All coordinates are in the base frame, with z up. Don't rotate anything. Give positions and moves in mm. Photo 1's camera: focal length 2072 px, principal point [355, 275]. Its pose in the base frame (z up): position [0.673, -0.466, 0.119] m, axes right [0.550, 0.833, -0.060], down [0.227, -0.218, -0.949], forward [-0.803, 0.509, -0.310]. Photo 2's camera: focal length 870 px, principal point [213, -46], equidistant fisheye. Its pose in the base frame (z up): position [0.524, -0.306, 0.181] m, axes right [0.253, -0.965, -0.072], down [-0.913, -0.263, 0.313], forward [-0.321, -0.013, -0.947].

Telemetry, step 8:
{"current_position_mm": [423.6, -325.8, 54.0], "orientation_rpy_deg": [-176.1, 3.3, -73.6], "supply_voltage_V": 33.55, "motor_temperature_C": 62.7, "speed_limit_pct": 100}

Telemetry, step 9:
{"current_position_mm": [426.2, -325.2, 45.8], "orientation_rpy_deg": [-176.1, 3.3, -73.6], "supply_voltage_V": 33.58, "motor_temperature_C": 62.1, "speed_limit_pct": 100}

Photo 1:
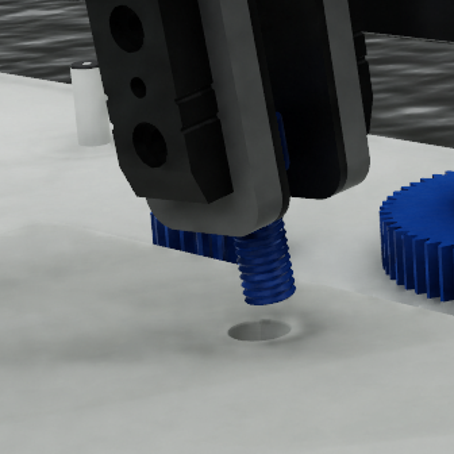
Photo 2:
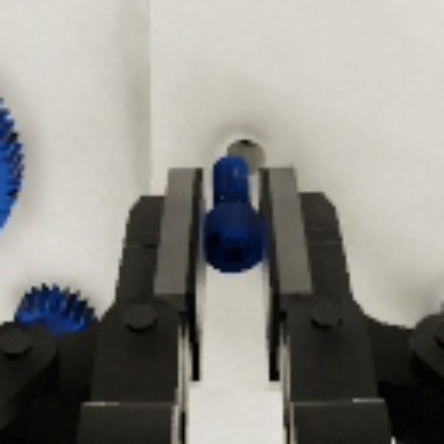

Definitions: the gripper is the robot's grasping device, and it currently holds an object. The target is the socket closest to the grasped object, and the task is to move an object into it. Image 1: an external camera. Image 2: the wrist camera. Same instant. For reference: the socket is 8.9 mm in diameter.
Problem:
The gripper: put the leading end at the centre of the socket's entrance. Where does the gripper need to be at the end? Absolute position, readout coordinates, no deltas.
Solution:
[427.1, -327.9, 41.5]
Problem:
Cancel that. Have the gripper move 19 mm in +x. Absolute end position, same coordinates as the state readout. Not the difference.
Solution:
[445.2, -325.2, 45.8]
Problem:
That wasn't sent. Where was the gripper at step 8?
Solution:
[423.6, -325.8, 54.0]
